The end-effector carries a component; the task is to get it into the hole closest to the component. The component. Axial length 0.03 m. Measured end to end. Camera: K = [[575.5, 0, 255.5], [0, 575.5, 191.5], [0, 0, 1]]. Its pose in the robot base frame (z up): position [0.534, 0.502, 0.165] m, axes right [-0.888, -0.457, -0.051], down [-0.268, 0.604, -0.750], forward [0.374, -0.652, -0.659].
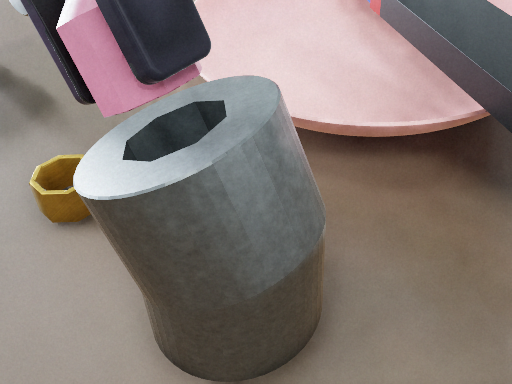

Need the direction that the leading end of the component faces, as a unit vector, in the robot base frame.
[-0.46, 0.12, -0.88]

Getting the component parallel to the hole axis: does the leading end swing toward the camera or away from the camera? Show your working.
If it were straight, the component would be seen about 74° from end-on
It's seen about 84° from end-on
Its tail end leans 84 - 74 = 10° away from the camera, so its leading end points toward the camera
So: Away

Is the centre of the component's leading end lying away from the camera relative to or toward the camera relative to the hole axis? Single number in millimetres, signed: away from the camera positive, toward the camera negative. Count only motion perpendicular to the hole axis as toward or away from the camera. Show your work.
Leading end at [154, 92], hole at [174, 129]
Gap along the axis ≈ 12.9 mm
Pushed straight in, it lands at [175, 133]
Its miss has a component of 3.9 px toward the camera
Scale that way ≈ 1.22 px/mm
Offset = 3.9 / 1.22 = 3.2 mm
So: -3.2

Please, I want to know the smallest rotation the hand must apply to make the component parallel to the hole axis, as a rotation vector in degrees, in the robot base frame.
[-7, -7, 3]
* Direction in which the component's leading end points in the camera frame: [0.40, 0.86, 0.32]
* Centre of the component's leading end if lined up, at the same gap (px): [154, 89]
